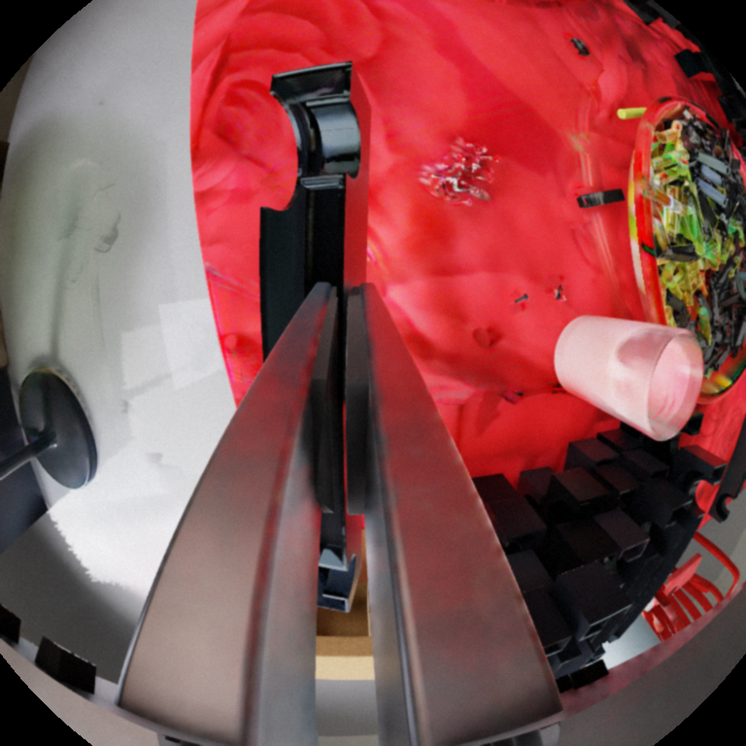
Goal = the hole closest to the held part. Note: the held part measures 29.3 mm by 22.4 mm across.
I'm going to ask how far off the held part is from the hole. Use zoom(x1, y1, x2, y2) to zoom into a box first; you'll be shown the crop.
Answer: zoom(160, 460, 390, 690)
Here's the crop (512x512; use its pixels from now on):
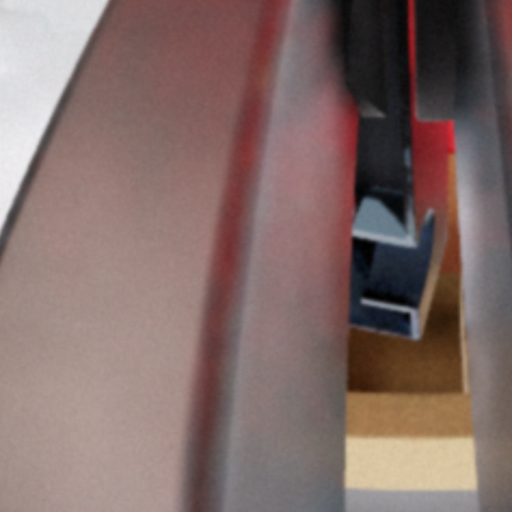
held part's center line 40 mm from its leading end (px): (373, 157)

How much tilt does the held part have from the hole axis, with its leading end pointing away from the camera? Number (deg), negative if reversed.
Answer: 4
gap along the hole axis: 12 mm

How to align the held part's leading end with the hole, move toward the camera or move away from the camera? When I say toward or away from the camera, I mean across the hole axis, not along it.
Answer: toward

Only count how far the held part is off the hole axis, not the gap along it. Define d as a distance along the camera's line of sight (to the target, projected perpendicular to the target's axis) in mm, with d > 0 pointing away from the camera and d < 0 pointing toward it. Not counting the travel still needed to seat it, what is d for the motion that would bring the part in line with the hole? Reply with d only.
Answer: -7

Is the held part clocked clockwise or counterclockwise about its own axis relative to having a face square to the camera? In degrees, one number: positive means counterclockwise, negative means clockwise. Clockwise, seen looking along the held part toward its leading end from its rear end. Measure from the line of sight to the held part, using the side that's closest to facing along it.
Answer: -19
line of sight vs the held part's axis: 34 degrees

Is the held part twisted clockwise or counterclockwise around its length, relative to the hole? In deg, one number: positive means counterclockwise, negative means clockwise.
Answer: -12

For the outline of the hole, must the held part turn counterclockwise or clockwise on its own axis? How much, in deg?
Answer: counterclockwise, 12 degrees
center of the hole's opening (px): (400, 329)
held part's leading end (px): (384, 277)
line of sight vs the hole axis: 34 degrees
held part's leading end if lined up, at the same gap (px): (397, 299)
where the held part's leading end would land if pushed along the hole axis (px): (387, 307)
